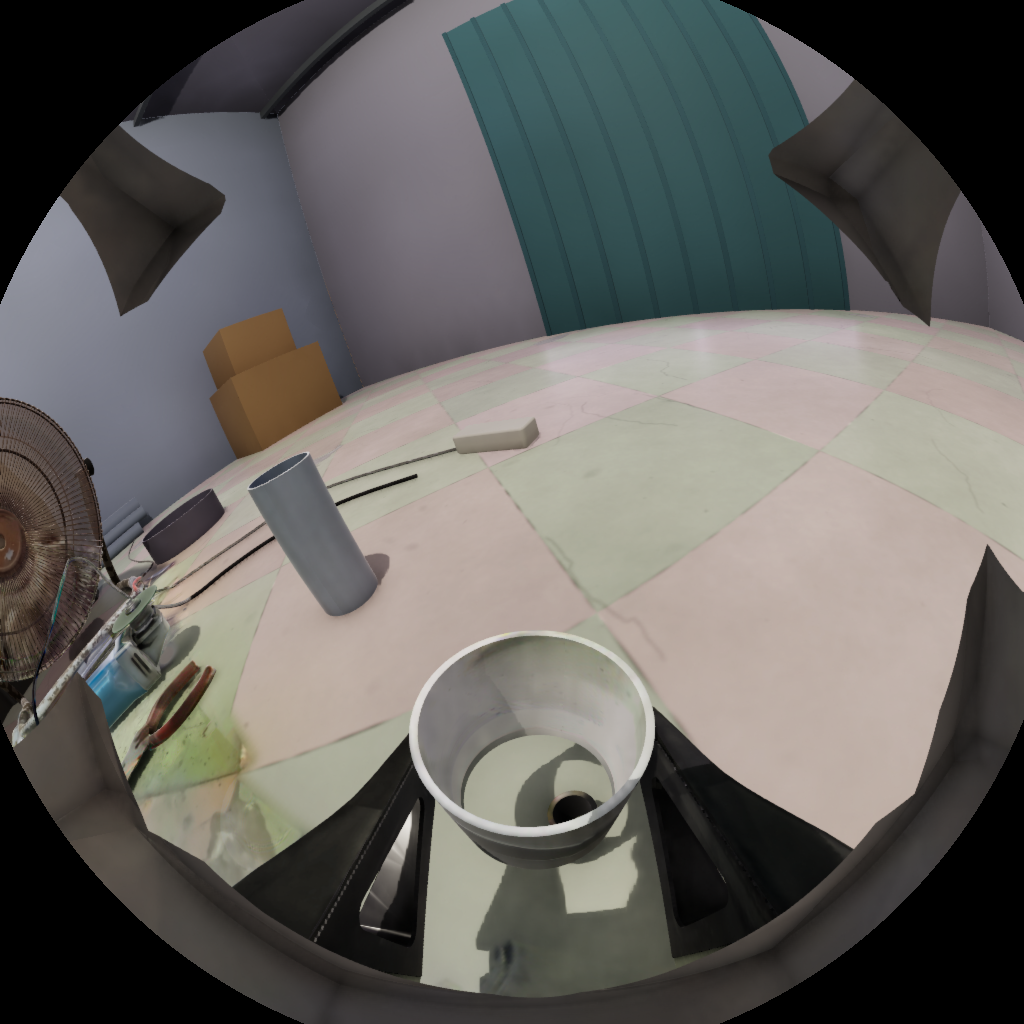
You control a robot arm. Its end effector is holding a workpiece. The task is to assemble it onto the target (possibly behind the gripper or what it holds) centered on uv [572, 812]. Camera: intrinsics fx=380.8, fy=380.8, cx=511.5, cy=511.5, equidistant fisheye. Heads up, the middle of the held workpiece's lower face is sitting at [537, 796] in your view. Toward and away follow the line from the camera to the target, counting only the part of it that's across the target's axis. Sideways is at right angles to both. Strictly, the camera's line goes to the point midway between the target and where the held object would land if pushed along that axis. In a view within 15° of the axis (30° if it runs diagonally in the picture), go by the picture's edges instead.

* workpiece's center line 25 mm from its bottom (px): [535, 771]
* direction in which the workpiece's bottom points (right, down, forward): [0.08, 0.87, 0.49]
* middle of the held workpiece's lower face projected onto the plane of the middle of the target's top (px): [545, 805]

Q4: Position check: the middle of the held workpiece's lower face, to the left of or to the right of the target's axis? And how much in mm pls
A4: left, 5.7 mm

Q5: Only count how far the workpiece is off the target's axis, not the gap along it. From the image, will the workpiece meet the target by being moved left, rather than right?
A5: No

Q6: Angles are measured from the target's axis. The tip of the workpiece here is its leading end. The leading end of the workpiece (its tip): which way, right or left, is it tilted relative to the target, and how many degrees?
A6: Left, 10°

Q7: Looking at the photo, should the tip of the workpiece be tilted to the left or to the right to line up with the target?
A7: To the right.

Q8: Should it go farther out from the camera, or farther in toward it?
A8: Farther in toward the camera, 8.4 mm.

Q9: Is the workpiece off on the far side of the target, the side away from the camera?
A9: Yes
